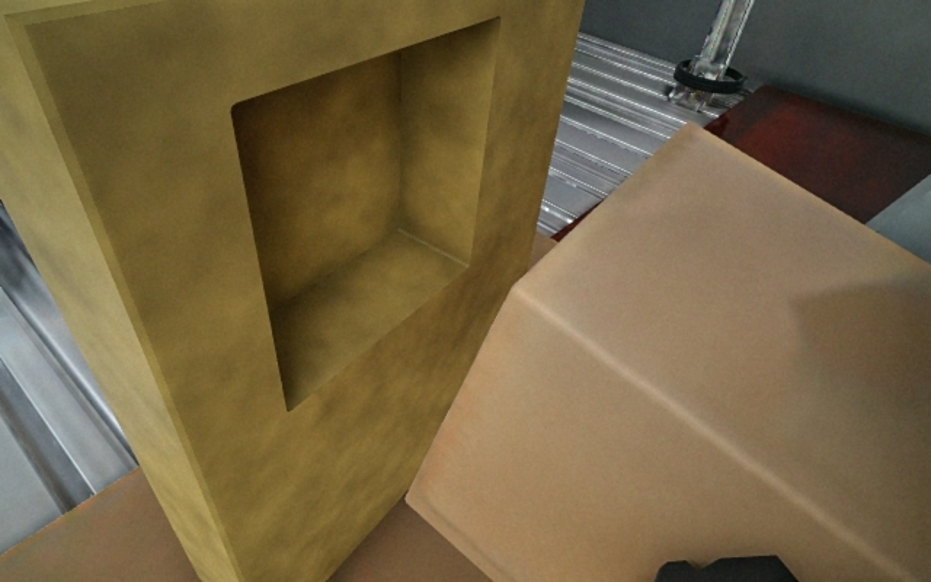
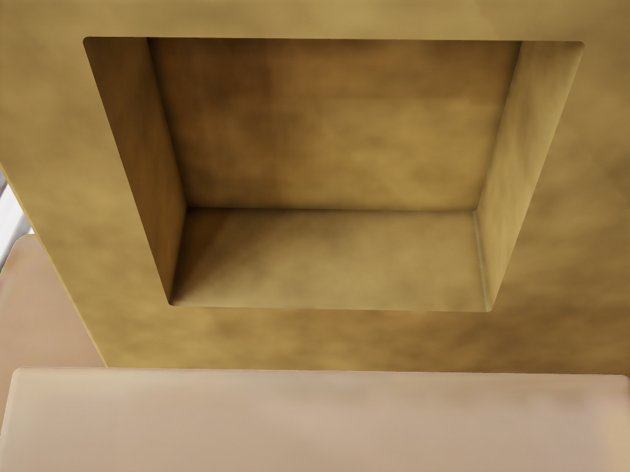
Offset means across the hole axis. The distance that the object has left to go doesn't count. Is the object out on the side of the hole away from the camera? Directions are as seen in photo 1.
Yes
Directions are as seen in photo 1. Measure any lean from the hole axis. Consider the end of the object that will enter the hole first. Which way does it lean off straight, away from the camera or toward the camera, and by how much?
Toward the camera, 9°
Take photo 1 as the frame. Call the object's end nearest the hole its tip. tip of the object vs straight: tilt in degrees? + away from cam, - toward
-9°
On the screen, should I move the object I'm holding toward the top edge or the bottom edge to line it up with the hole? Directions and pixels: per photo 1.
top
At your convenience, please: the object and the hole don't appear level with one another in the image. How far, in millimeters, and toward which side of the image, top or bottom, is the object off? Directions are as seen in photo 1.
Toward the bottom, 3 mm
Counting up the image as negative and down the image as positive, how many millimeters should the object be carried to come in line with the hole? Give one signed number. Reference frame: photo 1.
-3 mm
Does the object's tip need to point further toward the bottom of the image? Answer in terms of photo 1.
Yes
